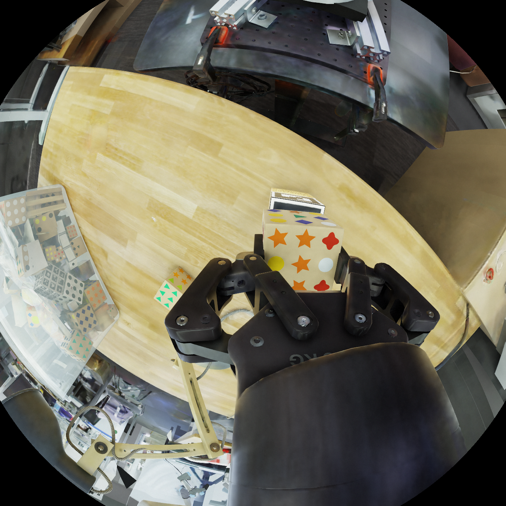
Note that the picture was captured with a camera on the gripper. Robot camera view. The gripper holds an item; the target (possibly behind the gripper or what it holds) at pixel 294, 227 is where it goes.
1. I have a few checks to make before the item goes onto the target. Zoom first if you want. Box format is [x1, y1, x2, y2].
[210, 140, 350, 280]
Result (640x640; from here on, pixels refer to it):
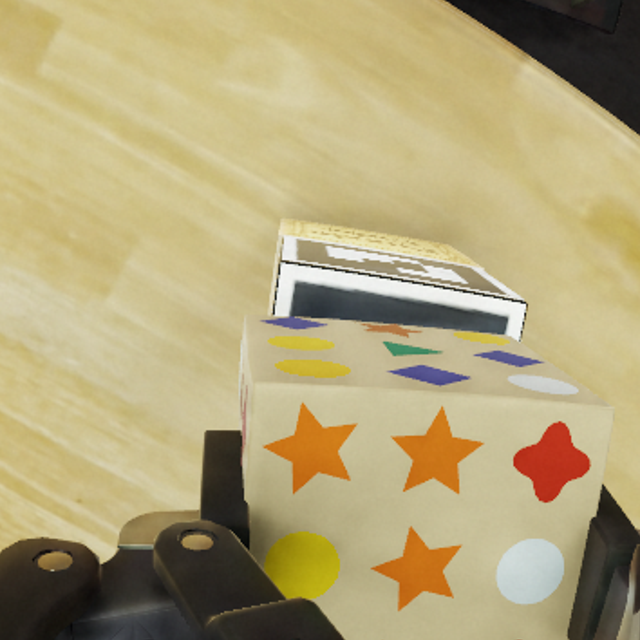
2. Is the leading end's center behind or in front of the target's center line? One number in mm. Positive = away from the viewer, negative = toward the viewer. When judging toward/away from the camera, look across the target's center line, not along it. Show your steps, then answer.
Leading end at (369, 454), target at (385, 402)
Gap along the axis ≈ 11.2 mm
Pushed straight on, it lands at (365, 438)
Its miss has a component of 29.6 px away from the viewer
Scale that way ≈ 4.29 px/mm
Offset = 29.6 / 4.29 = 6.9 mm
Answer: 6.9
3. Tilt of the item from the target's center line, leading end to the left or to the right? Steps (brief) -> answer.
Leading end at (369, 454)
50 mm back along its center line: (412, 550)
If it were straight, that would be at (391, 555)
The difference has a component of 21.2 px to the right
At about 6.11 px/mm, that's 21.2 / 6.11 = 3.5 mm
Its rear end leans asin(3.5 / 50) = 4° that way, so its leading end points to the left
Answer: left
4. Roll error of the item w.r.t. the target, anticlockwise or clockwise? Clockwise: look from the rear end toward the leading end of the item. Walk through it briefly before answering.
Across its leading end, its midline runs from (236, 446) to (496, 462)
Matched to the target, that would run from (237, 437) to (494, 471)
So it's rolled about 4° anticlockwise
Answer: anticlockwise
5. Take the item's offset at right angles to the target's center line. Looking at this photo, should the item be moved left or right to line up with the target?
It should be moved right.
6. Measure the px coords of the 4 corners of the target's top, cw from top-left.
(277, 259), (530, 301), (478, 533), (244, 499)
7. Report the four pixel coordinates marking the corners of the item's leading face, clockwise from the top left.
(244, 313), (514, 334), (476, 580), (228, 569)
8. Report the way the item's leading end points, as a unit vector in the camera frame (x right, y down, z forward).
[0.03, -0.38, 0.93]
